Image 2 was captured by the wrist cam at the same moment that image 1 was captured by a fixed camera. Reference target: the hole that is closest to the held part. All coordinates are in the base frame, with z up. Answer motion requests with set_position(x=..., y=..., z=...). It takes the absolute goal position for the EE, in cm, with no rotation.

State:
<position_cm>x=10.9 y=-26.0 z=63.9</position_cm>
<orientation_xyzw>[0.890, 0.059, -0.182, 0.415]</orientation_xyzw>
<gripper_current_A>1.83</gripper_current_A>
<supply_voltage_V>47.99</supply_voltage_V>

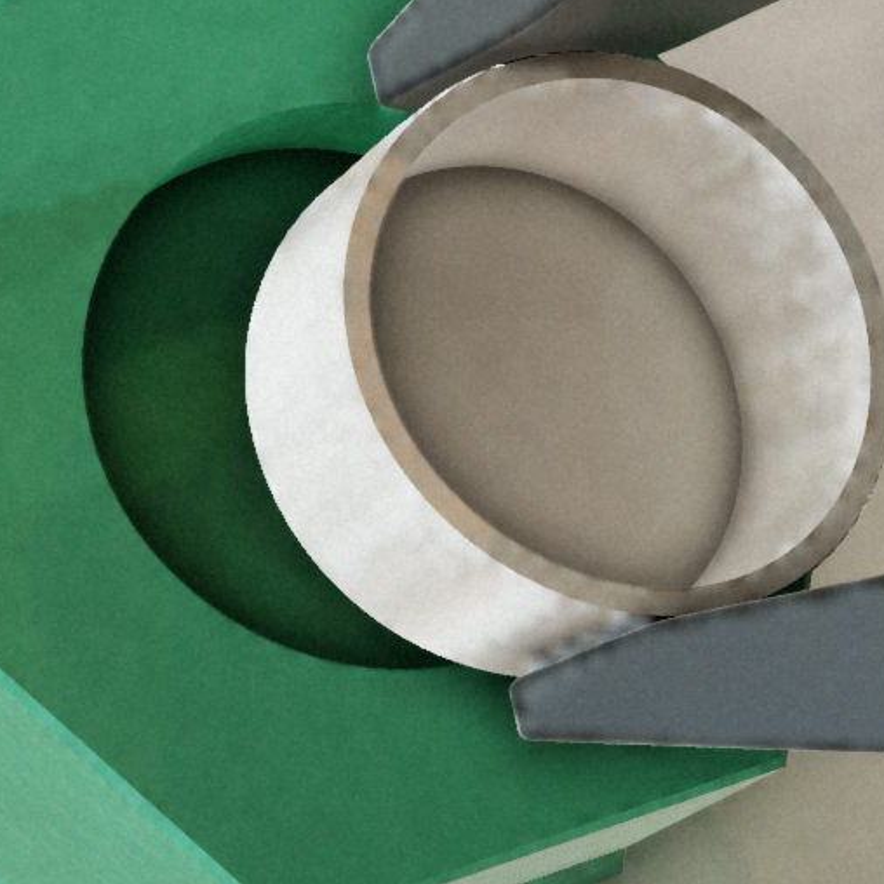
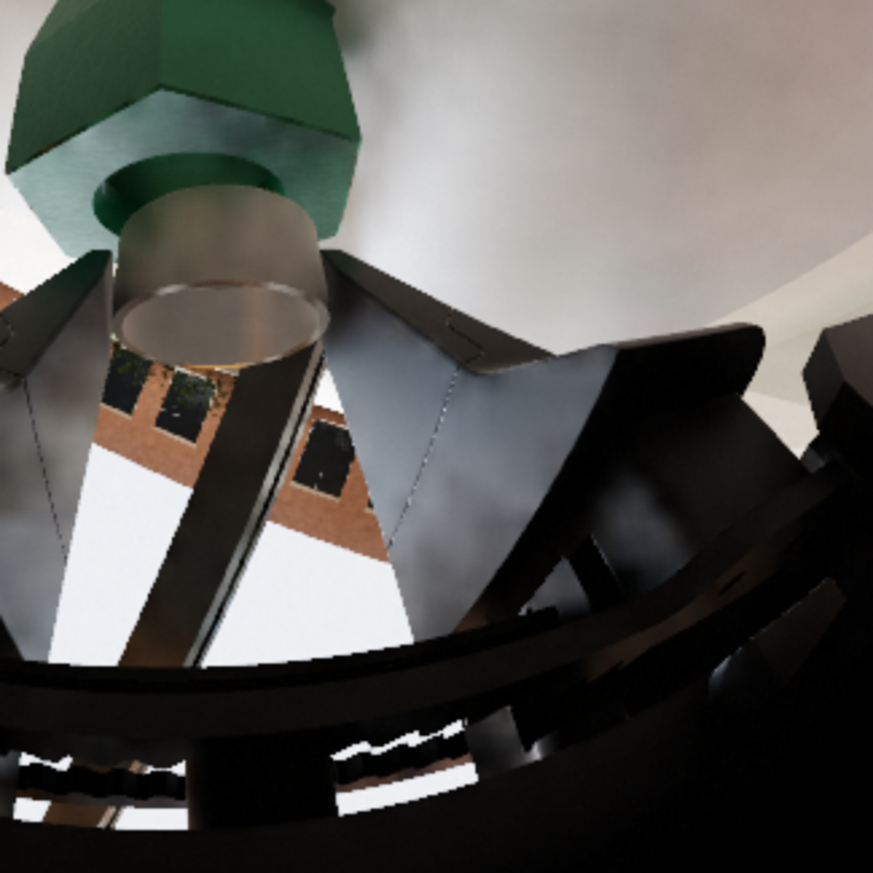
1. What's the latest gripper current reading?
1.83 A
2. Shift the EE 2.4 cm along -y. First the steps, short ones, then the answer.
Now at x=10.9 y=-26.0 z=63.9
Move by x=0.0 y=-2.4 z=0.0
x: 10.9 + 0.0 = 10.9
y: -26.0 - 2.4 = -28.4
z: 63.9 + 0.0 = 63.9
Answer: set_position(x=10.9, y=-28.4, z=63.9)
